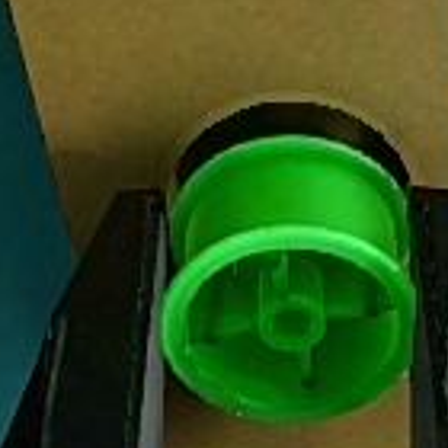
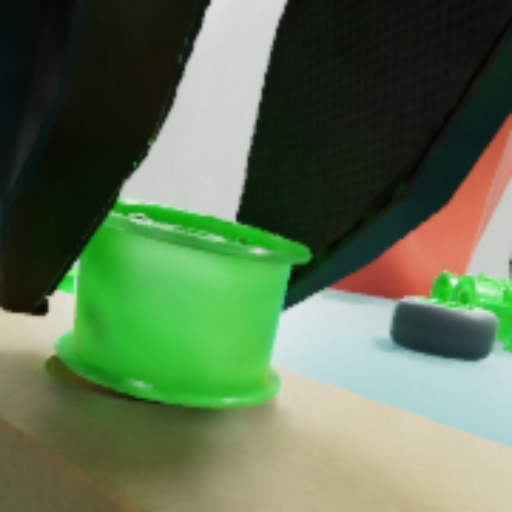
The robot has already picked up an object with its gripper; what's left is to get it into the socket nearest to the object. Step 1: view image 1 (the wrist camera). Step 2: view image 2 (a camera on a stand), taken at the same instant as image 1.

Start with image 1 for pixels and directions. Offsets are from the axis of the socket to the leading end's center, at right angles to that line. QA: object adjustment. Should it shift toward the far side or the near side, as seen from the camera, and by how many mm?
Near side, 1.9 mm

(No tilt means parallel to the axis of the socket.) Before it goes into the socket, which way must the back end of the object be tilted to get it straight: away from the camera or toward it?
The back end must be tilted 5° toward the camera.

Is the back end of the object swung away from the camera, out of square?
Yes
